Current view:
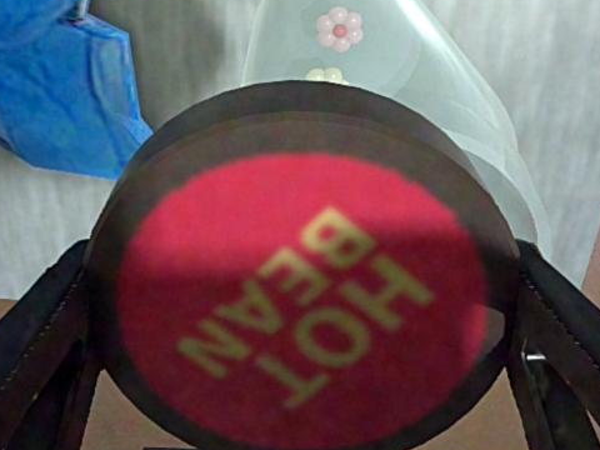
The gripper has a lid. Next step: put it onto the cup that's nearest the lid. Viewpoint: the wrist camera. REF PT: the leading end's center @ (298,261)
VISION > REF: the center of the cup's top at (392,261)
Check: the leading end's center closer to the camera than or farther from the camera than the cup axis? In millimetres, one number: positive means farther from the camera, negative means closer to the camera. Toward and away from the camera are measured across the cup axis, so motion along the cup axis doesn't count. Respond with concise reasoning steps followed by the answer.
Leading end at (298,261), cup at (392,261)
Gap along the axis ≈ 6.0 mm
Pushed straight on, it lands at (297,237)
Its miss has a component of 32.8 px closer to the camera
Scale that way ≈ 4.26 px/mm
Offset = 32.8 / 4.26 = 7.7 mm
Answer: -7.7

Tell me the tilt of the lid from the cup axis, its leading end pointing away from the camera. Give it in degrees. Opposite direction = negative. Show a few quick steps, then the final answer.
Leading end at (298,261)
10 mm back along its center line: (299,307)
If it were straight, that would be at (299,308)
The difference has a component of 1.0 px closer to the camera
At about 4.85 px/mm, that's 1.0 / 4.85 = 0.2 mm
Its rear end leans asin(0.2 / 10) = 1° that way, so its leading end points farther from the camera
Answer: 1

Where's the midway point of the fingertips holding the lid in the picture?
(298,264)

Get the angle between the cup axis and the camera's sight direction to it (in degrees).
44°
